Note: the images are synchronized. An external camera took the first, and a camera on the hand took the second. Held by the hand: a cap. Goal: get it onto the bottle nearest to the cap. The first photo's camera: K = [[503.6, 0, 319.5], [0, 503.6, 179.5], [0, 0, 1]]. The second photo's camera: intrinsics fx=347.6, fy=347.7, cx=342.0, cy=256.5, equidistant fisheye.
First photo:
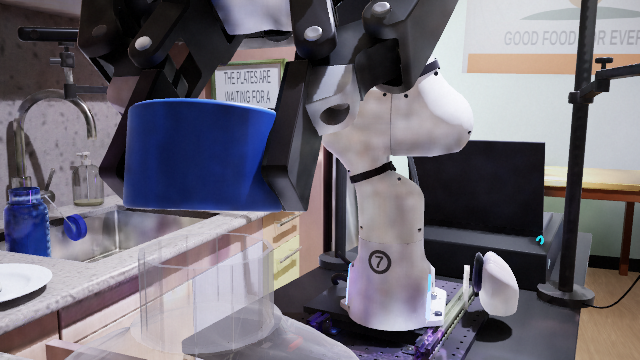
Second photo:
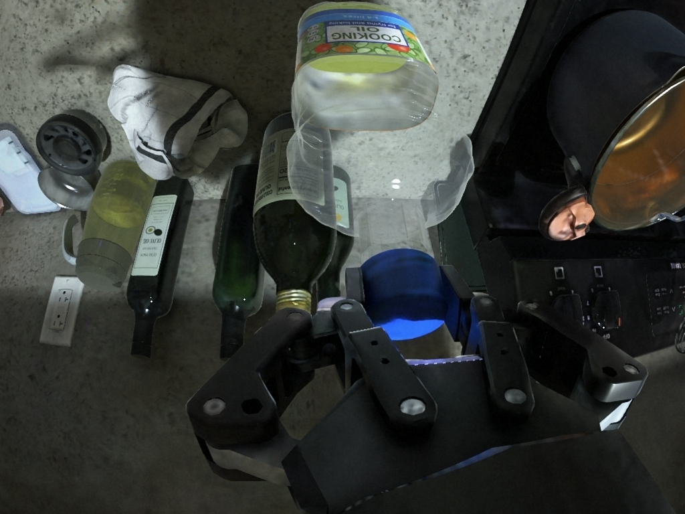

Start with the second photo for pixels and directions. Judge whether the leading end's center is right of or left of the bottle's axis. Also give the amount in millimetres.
0 mm
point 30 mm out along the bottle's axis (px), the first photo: [204, 138]
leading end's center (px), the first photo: [205, 210]
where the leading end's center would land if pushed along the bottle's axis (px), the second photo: [395, 256]
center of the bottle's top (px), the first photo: [206, 248]
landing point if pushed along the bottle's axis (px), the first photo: [206, 248]
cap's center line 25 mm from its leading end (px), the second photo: [403, 317]
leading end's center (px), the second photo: [397, 275]
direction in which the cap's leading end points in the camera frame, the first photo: [-0.03, 1.00, -0.06]
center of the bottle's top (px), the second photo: [395, 256]
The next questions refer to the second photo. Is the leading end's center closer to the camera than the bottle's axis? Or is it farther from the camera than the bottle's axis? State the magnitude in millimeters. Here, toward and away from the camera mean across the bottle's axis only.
0 mm
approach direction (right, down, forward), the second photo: [-0.05, -0.87, 0.49]
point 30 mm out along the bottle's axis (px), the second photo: [402, 310]
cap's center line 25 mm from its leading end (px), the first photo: [209, 118]
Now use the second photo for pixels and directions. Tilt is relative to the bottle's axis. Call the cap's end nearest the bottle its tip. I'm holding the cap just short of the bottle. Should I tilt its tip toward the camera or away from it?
Toward the camera.
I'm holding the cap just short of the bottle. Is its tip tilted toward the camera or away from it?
Away from the camera.
